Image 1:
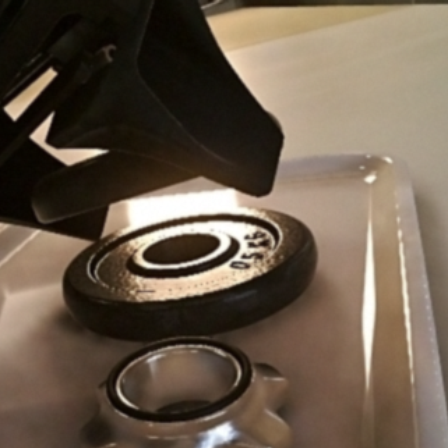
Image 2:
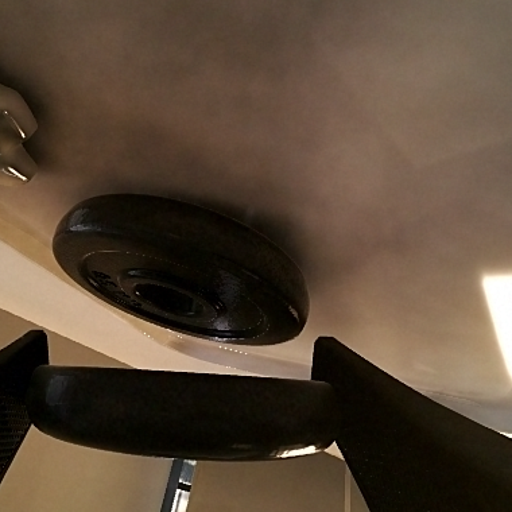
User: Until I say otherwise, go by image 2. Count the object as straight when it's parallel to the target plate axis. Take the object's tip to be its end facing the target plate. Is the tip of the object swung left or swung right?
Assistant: It's swung left.
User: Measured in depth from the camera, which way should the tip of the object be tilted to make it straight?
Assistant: Away from the camera
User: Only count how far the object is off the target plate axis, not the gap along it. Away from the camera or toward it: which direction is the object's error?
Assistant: Away from the camera.
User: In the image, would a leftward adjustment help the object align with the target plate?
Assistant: Yes
